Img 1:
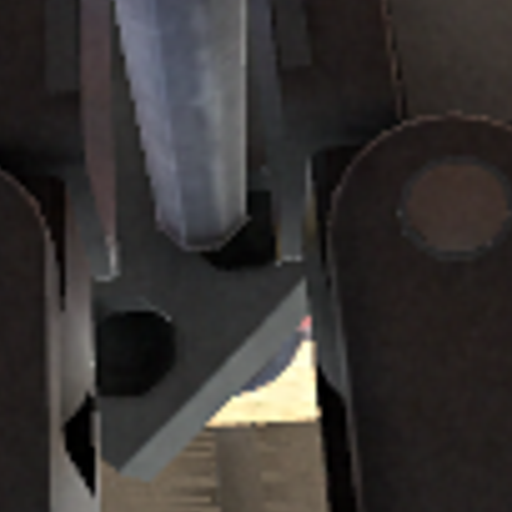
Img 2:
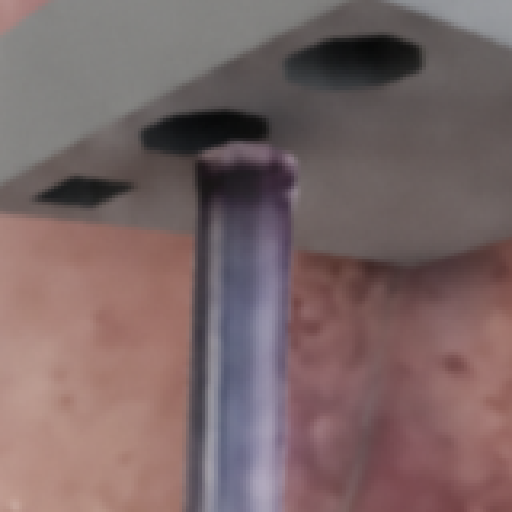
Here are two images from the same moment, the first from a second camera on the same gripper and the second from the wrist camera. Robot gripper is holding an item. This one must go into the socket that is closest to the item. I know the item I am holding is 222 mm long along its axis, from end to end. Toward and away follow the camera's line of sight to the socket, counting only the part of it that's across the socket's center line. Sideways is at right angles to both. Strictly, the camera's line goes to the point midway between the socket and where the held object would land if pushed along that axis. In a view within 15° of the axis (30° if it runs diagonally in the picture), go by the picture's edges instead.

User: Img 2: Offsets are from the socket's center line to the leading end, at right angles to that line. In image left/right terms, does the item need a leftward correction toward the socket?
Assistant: Yes
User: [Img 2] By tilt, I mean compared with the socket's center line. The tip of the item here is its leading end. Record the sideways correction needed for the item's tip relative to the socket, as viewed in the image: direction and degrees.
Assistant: Left, 8°
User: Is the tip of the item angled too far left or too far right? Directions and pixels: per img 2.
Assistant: Too far right
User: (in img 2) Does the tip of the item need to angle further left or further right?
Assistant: Further left
